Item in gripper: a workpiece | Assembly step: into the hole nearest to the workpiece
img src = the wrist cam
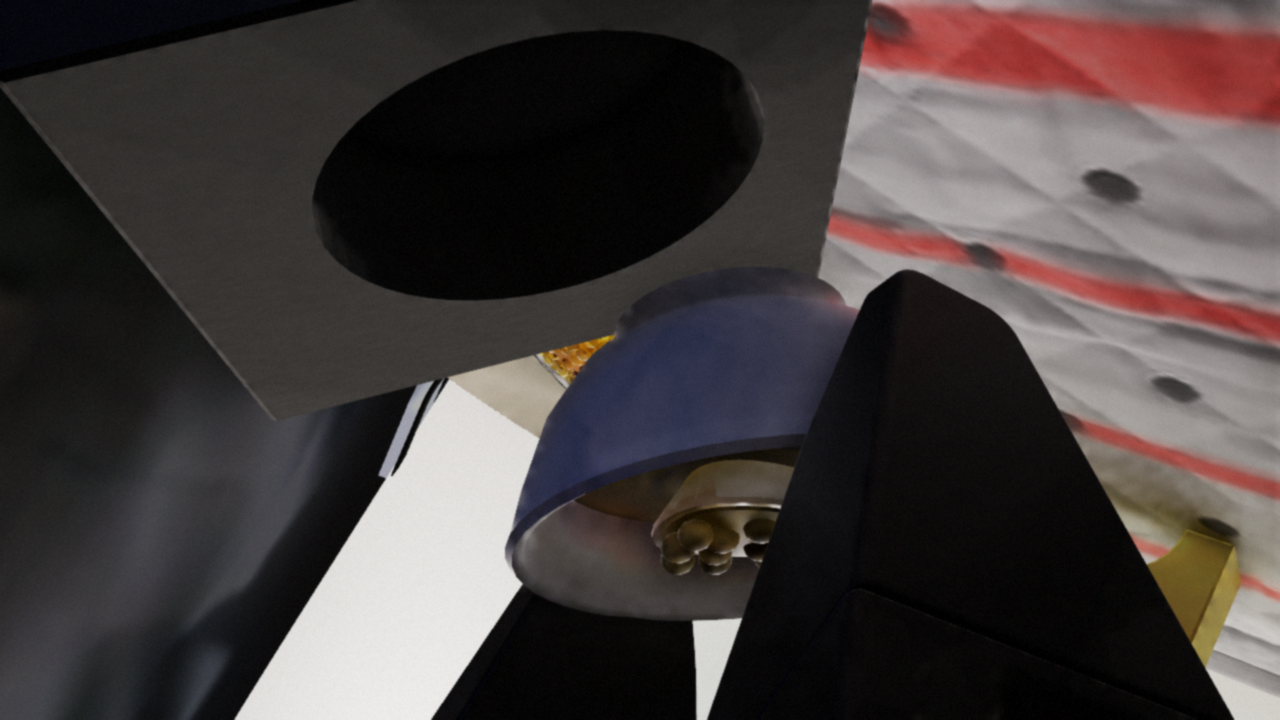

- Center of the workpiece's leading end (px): (730, 328)
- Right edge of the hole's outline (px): (764, 117)
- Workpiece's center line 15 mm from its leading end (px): (751, 486)
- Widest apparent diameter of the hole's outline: 462 px
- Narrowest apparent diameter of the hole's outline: 250 px
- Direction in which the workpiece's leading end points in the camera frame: [-0.09, -0.88, 0.46]
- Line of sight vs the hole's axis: 58°
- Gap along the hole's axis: 17.2 mm
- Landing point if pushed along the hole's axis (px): (678, 168)
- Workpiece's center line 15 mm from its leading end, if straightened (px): (781, 485)
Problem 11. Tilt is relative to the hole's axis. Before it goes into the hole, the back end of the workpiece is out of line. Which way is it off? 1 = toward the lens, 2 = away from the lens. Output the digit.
1
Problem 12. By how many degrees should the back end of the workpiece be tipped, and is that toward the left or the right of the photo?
9°, toward the right.
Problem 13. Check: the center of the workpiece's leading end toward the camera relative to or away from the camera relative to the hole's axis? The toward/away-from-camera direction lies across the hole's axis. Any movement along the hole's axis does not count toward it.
Away
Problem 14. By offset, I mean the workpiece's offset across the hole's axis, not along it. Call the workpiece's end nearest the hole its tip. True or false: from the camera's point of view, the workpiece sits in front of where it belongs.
False
